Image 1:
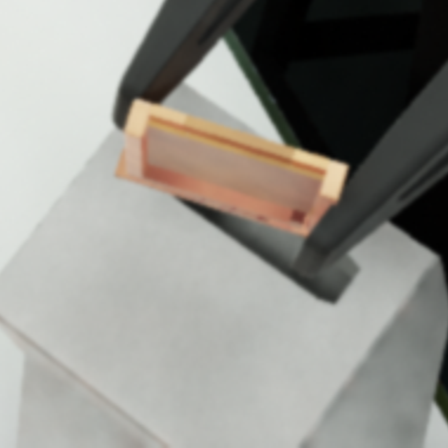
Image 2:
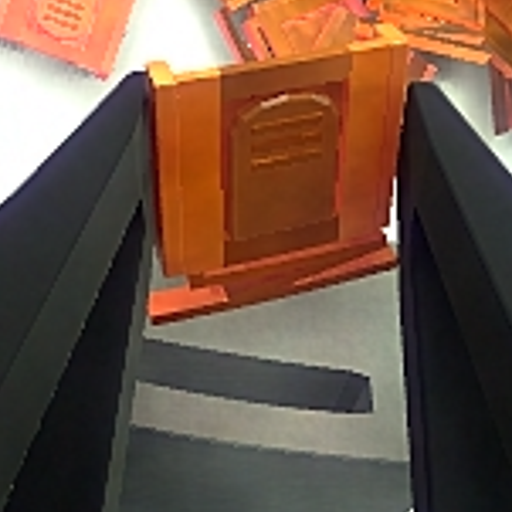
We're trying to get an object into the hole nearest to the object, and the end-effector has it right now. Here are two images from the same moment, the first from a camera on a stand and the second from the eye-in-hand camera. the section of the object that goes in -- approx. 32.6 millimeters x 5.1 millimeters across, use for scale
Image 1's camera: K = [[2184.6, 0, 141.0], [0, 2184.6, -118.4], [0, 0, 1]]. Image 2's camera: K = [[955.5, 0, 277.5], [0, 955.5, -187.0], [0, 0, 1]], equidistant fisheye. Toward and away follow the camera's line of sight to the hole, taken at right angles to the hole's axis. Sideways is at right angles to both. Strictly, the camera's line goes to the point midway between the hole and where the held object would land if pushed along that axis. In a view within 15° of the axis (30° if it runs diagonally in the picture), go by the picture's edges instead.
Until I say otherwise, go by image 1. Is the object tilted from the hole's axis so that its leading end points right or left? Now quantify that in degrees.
Left, 6 degrees

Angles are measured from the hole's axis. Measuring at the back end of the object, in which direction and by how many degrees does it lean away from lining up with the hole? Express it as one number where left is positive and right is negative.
-6°

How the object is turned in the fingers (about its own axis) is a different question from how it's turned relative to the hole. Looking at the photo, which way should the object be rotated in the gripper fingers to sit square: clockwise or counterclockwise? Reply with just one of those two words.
clockwise

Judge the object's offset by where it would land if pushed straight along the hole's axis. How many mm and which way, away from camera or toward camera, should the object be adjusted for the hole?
1.1 mm away from the camera.

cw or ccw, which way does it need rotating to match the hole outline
cw

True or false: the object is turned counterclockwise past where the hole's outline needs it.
True

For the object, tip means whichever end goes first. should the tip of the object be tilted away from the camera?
no

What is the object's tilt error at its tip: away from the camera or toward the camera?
The tip is off by 11° away from the camera.

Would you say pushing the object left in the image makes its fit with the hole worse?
Yes

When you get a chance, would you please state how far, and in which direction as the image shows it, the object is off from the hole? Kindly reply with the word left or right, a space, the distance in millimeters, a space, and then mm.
left 2.0 mm

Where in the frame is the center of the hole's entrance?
x=251, y=218

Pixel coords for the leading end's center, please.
x=227, y=197

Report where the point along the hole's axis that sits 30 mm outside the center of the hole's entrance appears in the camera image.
x=221, y=154

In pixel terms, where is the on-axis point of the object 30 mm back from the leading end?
x=234, y=157

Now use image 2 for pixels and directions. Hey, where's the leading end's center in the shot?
x=273, y=288

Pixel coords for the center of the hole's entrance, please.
x=244, y=378

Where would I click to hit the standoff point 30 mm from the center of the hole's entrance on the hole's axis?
x=302, y=225

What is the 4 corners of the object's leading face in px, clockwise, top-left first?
x=143, y=304, x=384, y=249, x=397, y=268, x=151, y=326

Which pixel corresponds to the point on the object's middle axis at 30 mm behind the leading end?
x=279, y=99

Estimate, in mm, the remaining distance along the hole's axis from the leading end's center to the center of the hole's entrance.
16.4 mm

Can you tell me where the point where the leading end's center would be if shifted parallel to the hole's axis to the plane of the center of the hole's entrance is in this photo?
x=244, y=365

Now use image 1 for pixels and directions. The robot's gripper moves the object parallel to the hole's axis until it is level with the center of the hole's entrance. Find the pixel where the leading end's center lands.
x=243, y=230
